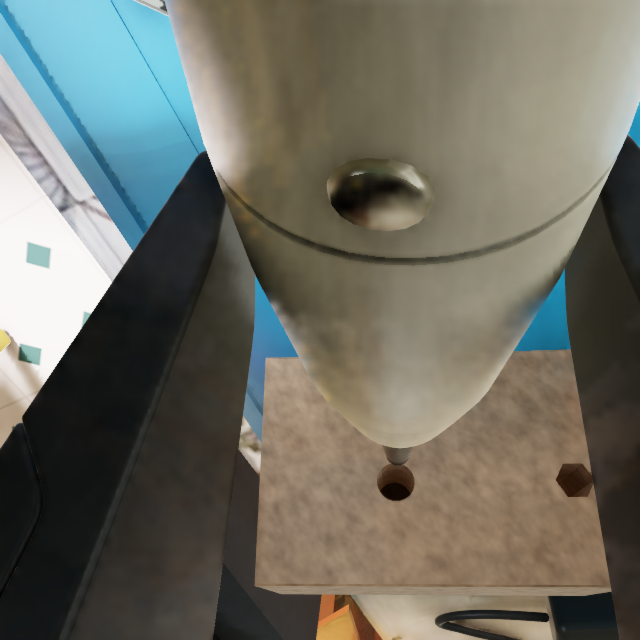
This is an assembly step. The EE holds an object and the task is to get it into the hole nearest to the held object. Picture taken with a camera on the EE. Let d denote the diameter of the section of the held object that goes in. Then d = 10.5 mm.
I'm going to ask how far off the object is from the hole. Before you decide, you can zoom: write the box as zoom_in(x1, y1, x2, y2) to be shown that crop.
zoom_in(320, 430, 460, 570)
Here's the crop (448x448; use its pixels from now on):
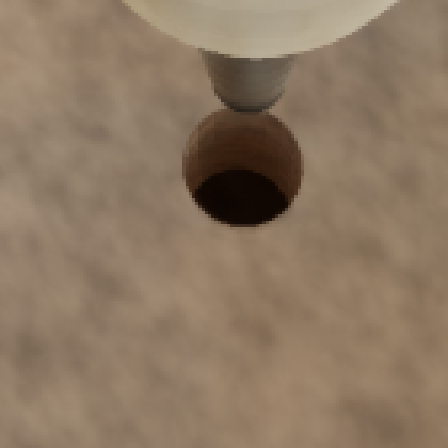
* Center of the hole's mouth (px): (242, 165)
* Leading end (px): (248, 76)
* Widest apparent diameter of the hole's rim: 123 px
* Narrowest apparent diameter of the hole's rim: 118 px
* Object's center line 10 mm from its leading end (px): (249, 46)
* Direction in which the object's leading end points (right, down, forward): [0.10, 0.42, 0.90]
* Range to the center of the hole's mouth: 20.4 cm
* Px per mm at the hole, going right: 10.5

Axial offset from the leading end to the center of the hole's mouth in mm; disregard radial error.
Can't tell exactly when looking along the axis: probably 20 to 42 mm. A side view would help.
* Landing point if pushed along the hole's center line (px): (244, 142)

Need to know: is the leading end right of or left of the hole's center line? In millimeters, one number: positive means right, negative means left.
0.3

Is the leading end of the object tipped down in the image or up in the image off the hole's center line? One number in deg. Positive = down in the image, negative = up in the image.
0

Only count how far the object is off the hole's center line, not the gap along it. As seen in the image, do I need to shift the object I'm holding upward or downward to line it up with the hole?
downward

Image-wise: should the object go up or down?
Down

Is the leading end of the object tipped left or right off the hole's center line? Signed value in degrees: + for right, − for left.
0
